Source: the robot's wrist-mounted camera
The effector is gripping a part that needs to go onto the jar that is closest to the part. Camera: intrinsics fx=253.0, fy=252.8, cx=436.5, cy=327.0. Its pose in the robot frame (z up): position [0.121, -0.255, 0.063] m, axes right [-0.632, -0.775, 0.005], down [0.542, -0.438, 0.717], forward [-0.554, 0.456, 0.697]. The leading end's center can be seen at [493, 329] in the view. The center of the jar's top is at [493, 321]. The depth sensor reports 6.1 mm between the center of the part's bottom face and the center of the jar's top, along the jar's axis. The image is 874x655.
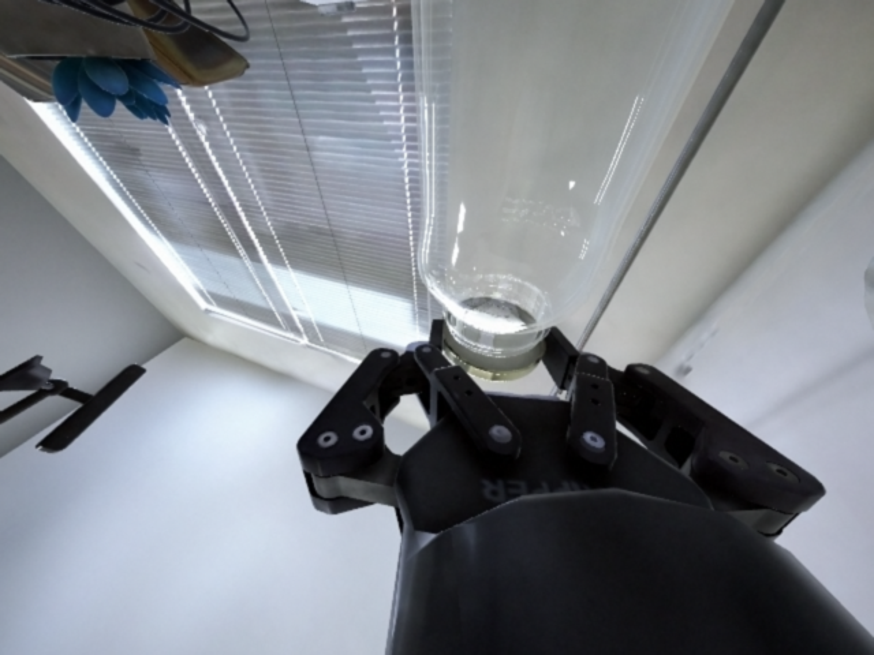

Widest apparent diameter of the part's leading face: 108 px
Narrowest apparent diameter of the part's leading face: 73 px
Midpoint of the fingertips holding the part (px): [490, 332]
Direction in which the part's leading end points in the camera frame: [0.07, -0.70, -0.71]
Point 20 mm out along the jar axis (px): [488, 343]
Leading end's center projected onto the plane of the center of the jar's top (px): [494, 322]

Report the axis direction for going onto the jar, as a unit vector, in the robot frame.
[0.00, 0.00, -1.00]

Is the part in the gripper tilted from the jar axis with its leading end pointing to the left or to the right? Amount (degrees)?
Right, 4.2 deg

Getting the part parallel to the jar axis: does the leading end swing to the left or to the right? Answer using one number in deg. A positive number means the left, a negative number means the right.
4.2

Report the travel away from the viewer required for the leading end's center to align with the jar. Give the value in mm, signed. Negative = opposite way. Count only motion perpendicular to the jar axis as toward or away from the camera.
0.2

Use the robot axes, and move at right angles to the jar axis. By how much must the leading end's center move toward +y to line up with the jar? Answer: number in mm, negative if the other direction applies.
0.7
